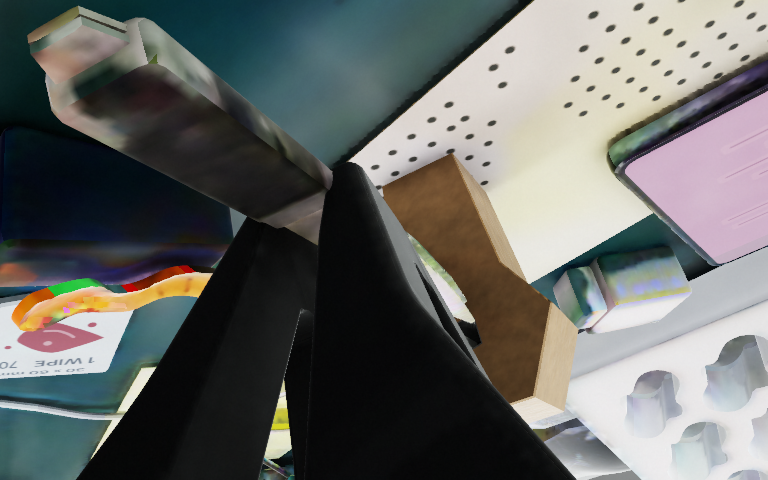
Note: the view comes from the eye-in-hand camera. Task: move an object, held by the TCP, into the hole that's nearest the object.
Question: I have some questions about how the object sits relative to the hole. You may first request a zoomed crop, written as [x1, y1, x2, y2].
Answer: [400, 240, 540, 380]
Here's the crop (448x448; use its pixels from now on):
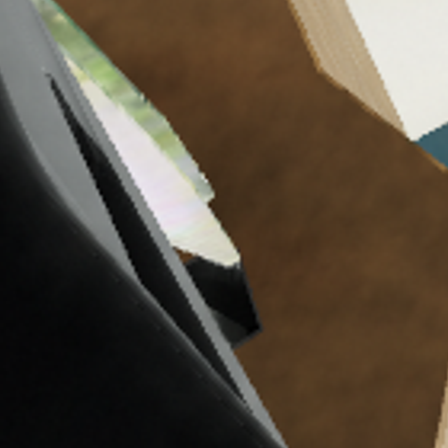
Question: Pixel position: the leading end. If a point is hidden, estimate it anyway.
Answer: [219, 226]
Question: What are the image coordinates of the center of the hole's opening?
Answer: [211, 304]
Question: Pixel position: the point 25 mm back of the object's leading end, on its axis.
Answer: [150, 180]
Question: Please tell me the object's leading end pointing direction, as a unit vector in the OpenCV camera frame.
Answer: [0.30, 0.23, 0.93]
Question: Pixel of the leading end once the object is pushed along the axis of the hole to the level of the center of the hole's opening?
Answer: [256, 252]
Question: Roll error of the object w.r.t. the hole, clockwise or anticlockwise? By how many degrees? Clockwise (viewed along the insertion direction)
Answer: anticlockwise, 3°
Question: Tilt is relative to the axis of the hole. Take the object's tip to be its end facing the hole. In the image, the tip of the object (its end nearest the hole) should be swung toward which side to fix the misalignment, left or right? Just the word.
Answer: right
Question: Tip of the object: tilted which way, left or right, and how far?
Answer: 9° to the left
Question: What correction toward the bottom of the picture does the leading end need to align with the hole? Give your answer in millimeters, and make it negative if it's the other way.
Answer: 4.0
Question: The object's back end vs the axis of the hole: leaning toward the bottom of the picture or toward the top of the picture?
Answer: down
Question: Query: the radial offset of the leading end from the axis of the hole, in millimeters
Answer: 5.8 mm
